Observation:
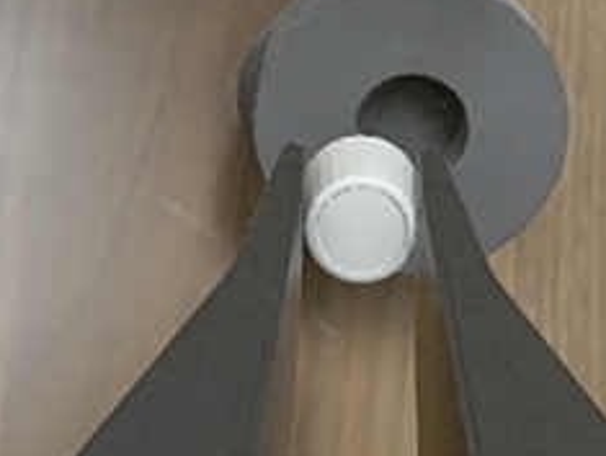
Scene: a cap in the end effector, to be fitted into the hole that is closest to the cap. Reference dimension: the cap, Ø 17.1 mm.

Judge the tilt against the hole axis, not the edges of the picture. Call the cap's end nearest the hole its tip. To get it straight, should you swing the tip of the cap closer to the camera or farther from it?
closer
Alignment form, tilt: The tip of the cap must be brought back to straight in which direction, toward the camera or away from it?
The tip must be brought back 5° toward the camera.
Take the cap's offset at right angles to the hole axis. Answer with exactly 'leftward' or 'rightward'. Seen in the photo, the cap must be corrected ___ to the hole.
rightward
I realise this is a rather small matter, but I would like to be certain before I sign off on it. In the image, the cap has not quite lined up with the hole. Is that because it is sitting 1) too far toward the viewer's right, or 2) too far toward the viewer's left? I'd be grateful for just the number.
2
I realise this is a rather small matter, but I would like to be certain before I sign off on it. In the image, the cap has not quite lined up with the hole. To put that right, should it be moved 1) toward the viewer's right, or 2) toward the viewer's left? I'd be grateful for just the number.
1
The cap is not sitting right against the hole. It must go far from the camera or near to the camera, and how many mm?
Far from the camera, by 3 mm.
